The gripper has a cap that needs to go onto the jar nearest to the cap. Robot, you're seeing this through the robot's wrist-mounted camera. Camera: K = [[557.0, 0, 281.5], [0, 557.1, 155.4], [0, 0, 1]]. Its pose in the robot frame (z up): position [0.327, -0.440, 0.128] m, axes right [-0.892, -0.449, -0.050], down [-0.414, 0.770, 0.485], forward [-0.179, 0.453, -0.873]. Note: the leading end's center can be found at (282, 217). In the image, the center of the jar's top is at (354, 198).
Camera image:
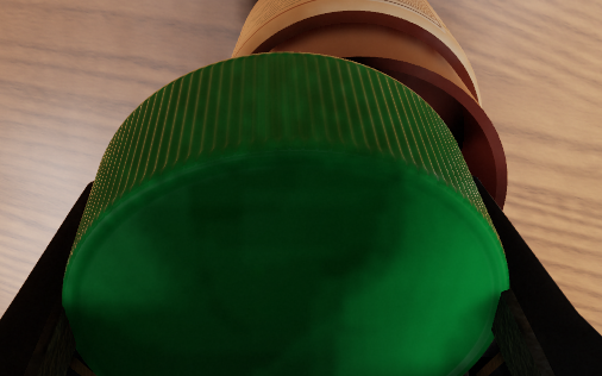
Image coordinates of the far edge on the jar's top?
(352, 309)
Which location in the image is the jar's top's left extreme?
(206, 200)
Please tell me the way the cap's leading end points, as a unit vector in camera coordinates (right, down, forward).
[-0.03, -0.59, 0.81]
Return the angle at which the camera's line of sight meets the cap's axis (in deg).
42
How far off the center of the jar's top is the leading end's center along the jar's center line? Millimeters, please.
7.8 mm
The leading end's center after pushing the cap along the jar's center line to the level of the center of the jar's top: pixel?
(284, 194)
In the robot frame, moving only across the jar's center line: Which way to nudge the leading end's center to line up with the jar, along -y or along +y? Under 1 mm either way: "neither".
-y
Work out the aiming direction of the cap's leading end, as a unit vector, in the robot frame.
[0.13, -0.07, -0.99]
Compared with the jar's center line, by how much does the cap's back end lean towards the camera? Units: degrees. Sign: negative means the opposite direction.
-7
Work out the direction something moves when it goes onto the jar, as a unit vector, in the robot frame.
[0.00, 0.00, -1.00]
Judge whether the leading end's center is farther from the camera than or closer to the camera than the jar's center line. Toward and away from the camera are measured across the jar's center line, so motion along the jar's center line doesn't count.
closer
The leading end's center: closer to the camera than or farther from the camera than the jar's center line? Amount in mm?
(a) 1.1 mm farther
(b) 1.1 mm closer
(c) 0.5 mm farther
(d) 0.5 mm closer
b
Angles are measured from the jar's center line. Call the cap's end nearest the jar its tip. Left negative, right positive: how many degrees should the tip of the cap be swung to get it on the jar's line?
4°
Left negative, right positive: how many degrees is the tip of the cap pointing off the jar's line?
-4°
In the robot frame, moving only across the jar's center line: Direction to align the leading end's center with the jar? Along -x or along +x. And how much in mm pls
12.6 mm -x
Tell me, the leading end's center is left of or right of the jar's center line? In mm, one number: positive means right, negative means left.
-13.8
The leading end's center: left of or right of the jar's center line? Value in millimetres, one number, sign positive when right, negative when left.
-13.8
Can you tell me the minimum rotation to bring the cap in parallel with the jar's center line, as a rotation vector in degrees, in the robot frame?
[4, 7, 0]
